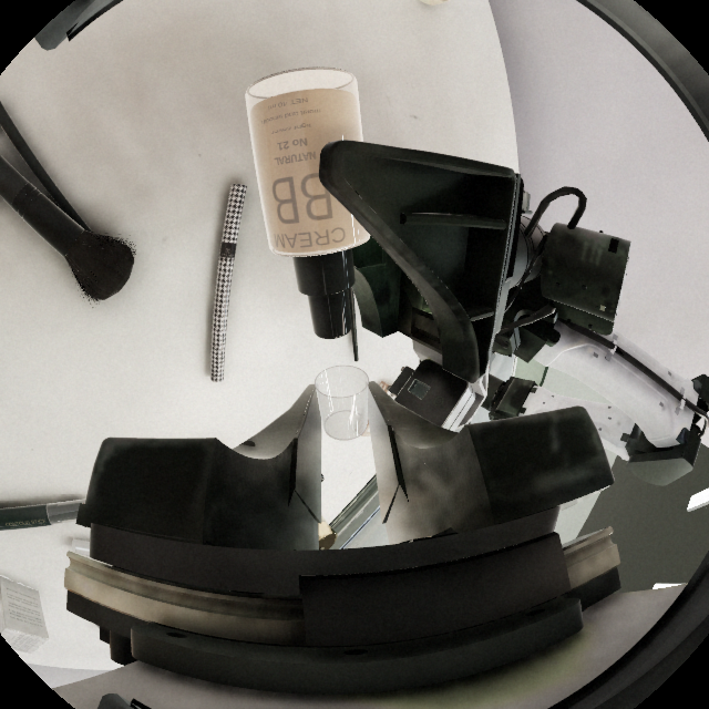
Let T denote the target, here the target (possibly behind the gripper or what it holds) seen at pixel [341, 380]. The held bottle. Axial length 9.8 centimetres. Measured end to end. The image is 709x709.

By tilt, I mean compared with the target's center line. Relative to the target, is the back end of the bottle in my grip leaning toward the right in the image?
No

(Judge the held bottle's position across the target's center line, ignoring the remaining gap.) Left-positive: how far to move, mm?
-1.8 mm

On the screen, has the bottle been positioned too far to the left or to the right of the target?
It has been positioned too far to the left.

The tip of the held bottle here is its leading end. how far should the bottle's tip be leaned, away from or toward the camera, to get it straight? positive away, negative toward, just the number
-3°

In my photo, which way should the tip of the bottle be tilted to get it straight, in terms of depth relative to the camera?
Toward the camera

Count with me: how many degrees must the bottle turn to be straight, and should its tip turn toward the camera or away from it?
3 degrees, toward the camera.

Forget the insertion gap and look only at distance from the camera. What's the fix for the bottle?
Move it toward the camera.

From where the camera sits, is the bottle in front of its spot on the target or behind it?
behind

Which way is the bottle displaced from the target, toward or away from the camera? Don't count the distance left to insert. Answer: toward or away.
away
